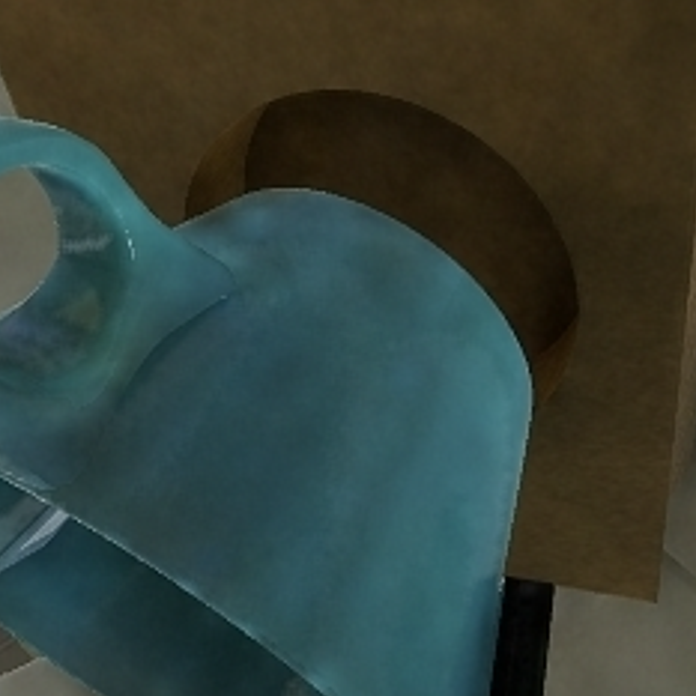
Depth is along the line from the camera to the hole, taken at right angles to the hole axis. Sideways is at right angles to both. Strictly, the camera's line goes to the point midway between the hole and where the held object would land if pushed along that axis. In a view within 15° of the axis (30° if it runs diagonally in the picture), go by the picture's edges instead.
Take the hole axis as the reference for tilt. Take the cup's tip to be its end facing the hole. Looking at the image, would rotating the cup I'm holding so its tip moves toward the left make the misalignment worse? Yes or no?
No
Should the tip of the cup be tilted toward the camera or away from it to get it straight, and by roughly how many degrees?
Away from the camera, 14°
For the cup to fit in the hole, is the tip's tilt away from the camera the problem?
No
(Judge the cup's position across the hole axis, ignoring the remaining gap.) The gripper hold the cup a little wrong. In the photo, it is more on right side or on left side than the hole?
Right side
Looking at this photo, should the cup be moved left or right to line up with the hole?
It should be moved left.
